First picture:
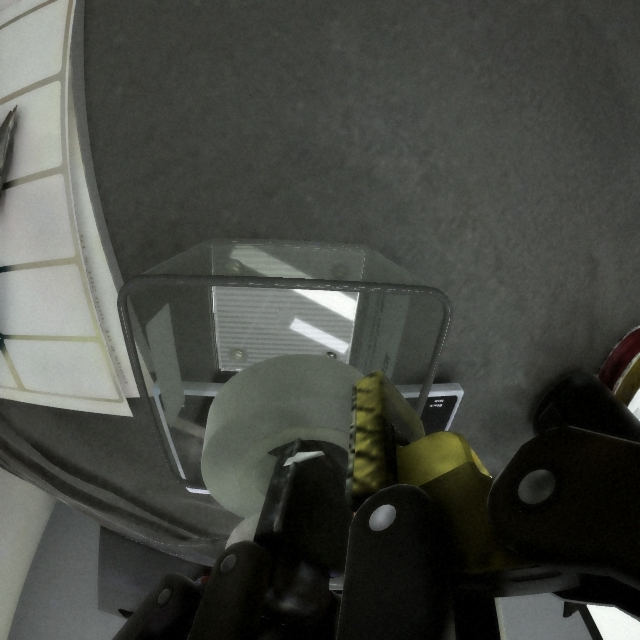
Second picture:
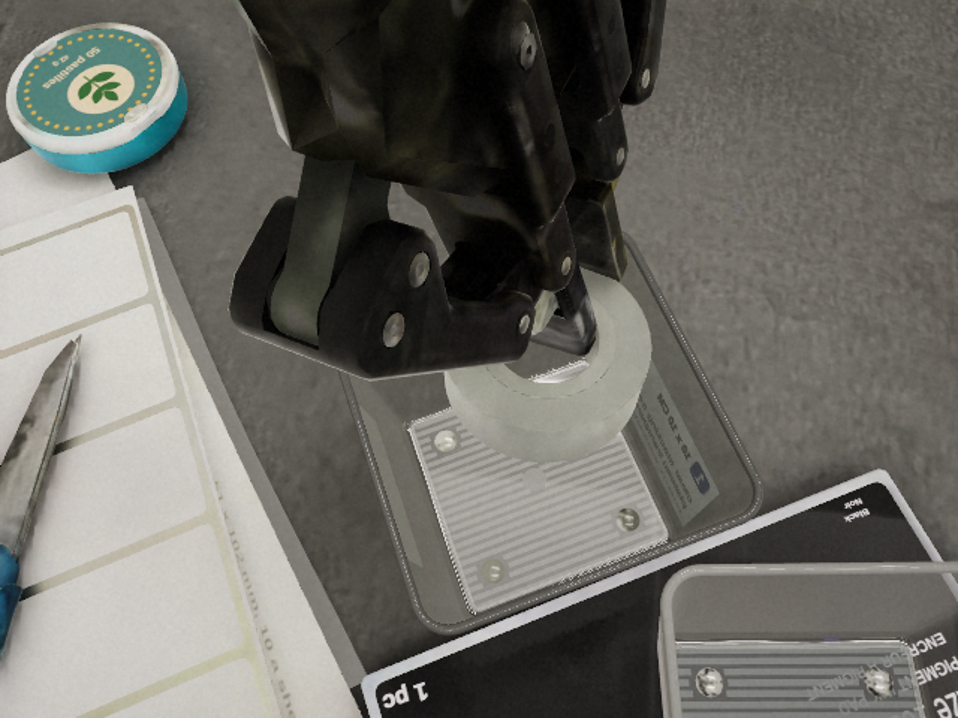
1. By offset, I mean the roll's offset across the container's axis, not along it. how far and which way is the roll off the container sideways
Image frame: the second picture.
1.9 mm right
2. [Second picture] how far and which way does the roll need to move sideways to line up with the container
1.9 mm left
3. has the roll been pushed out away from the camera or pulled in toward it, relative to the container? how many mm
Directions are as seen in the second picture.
pushed out away from the camera, 6.9 mm
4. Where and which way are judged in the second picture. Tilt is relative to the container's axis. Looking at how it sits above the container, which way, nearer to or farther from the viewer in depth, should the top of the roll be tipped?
Toward the viewer
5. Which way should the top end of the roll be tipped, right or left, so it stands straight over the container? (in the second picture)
It should be tipped left.
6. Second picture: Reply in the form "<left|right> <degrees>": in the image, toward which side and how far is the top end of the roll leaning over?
right 3
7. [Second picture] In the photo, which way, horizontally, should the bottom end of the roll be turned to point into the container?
Right
